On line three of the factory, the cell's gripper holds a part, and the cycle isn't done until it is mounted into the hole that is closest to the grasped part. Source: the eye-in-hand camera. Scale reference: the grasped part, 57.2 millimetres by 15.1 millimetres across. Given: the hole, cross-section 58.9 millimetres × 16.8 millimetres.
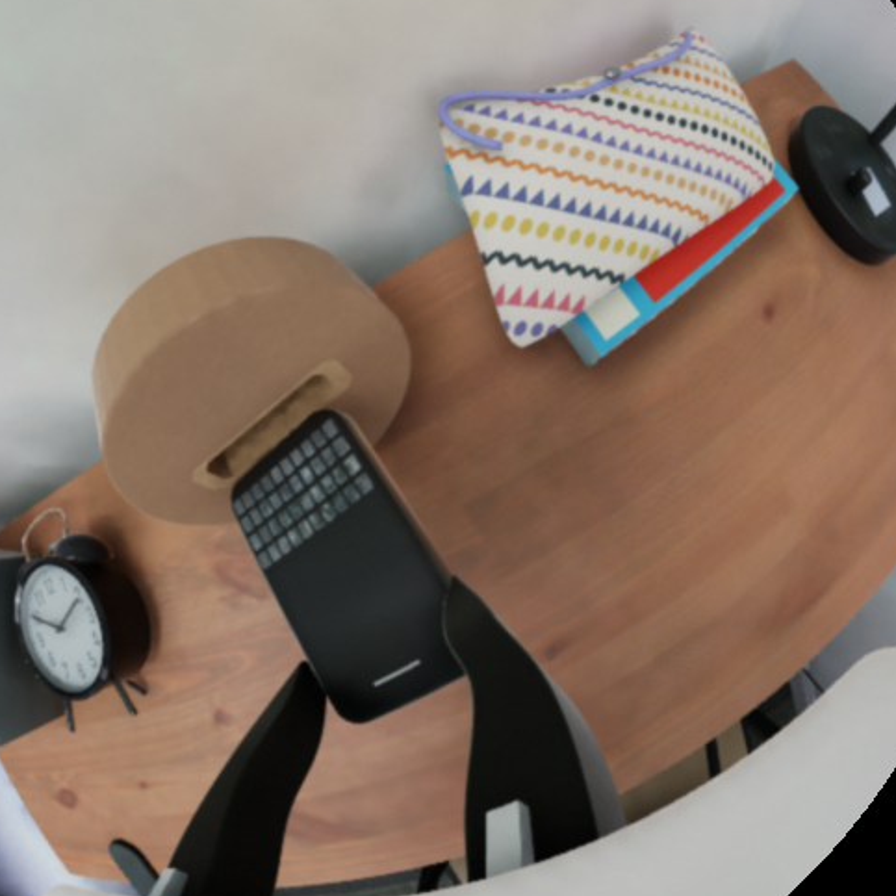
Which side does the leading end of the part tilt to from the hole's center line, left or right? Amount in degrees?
0°

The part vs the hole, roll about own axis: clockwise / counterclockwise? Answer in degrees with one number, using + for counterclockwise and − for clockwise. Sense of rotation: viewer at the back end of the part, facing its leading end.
10

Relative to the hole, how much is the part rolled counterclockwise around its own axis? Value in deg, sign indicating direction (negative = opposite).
10

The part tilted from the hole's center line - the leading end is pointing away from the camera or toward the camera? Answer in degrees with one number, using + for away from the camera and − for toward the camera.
-8

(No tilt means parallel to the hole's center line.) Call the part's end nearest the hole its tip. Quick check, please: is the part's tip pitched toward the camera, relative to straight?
Yes
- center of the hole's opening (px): (270,429)
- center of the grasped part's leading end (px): (280,449)
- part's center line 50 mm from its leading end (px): (346,567)
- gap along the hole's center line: 8.9 mm
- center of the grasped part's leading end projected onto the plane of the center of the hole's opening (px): (271,432)
